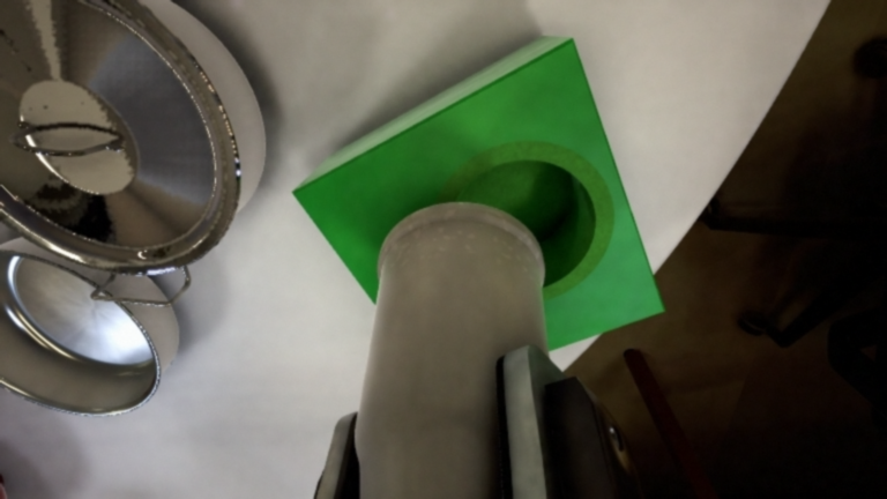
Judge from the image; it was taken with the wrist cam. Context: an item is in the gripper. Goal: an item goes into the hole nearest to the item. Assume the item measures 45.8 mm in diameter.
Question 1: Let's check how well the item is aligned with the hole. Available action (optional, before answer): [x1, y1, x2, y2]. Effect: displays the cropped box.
[210, 19, 690, 499]
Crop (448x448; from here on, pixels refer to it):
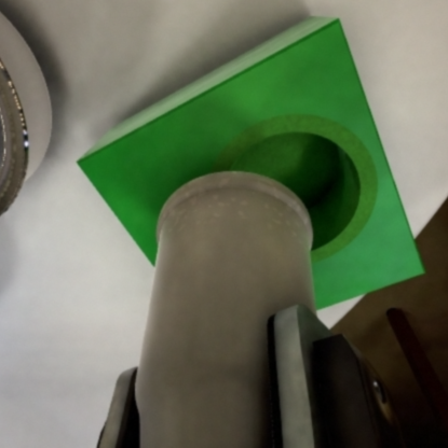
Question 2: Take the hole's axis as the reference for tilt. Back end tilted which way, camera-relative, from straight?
Away from the camera.
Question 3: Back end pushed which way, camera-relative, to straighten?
Toward the camera.
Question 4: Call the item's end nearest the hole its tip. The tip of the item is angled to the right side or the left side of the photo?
It is angled to the right side.
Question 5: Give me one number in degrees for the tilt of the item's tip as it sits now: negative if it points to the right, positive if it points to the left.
-3°
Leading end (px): (233, 231)
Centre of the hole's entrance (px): (290, 198)
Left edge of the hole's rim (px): (223, 208)
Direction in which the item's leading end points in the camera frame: [0.05, -0.66, 0.75]
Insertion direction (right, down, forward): [0.04, -0.48, 0.88]
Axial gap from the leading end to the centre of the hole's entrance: 19.0 mm
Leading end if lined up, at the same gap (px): (298, 226)
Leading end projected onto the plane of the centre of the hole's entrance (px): (234, 203)
